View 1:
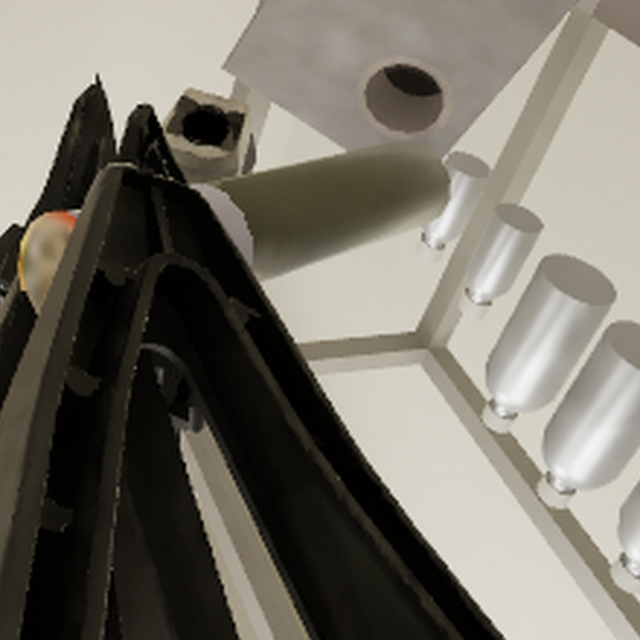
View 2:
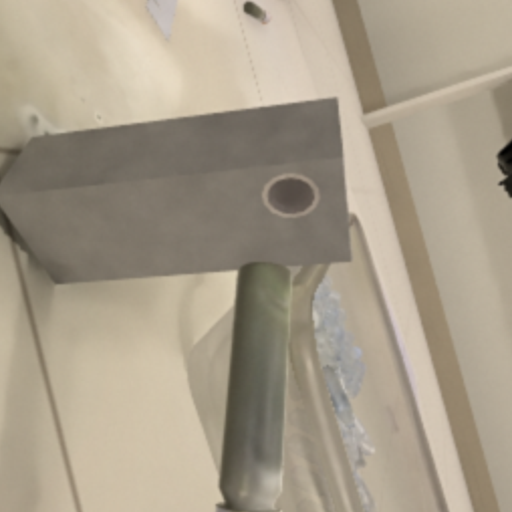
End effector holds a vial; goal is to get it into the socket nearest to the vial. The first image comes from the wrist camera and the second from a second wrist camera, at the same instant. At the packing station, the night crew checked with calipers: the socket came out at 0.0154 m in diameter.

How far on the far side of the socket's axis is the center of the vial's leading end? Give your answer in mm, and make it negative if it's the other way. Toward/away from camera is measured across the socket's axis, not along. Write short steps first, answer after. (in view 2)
View 2: leading end at x=265, y=269, socket at x=290, y=196
View 1: leading end at x=411, y=182, socket at x=403, y=98
Let g be the gap along the axis, d the offset away from view 2's camera, and s the offset to the right in view 2
s ≈ -6.5 mm
In view 2 it looks 19.4 mm out along the axis: 0.65 g + 0.76 d + 0.02 s = 19.4
In view 1 it looks 6.7 mm across the axis (right is positive): -0.92 d - 0.38 s = 6.7
Solving: g = 35.4 mm, d = -4.6 mm
So: -4.6
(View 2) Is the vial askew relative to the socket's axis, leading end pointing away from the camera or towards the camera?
Towards
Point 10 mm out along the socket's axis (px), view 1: x=393, y=120
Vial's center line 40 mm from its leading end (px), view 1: x=275, y=220
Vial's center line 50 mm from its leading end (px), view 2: x=250, y=477
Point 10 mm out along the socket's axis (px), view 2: x=290, y=217
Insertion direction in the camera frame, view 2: [0.06, -0.69, 0.72]
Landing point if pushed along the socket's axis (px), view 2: x=270, y=184
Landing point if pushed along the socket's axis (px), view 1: x=444, y=94
